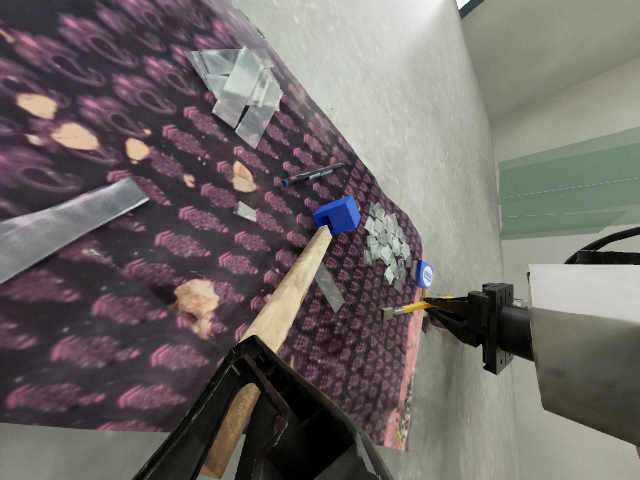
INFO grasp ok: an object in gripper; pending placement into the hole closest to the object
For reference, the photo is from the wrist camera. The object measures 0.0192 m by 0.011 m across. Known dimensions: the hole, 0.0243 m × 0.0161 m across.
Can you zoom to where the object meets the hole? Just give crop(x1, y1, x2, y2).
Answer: crop(270, 190, 370, 290)
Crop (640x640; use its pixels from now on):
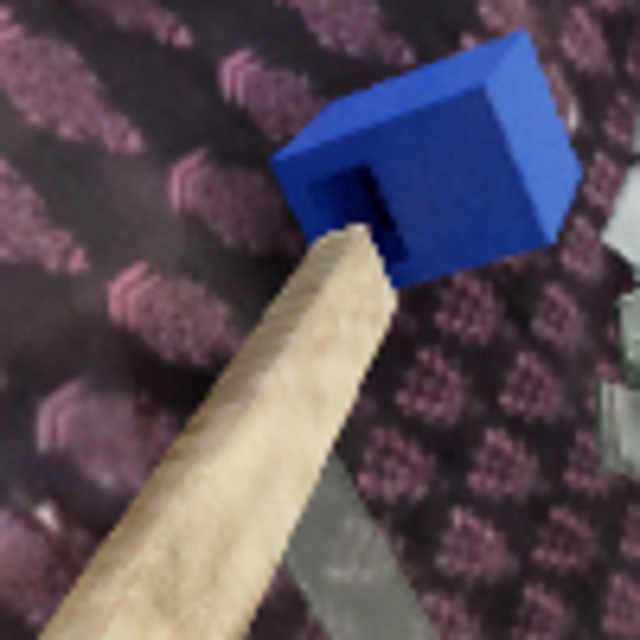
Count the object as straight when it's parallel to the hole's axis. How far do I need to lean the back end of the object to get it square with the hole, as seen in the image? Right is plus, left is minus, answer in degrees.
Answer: -6°
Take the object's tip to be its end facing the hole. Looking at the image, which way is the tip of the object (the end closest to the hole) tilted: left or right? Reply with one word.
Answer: left
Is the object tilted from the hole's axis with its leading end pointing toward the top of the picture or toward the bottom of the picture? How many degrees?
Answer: 5 degrees down
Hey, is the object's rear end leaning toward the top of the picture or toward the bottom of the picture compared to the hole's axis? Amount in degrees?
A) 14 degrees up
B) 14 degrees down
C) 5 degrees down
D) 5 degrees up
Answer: D
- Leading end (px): (357, 271)
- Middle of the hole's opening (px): (358, 221)
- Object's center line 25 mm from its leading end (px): (331, 317)
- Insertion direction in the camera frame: [0.33, -0.46, 0.83]
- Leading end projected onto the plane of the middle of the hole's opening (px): (382, 236)
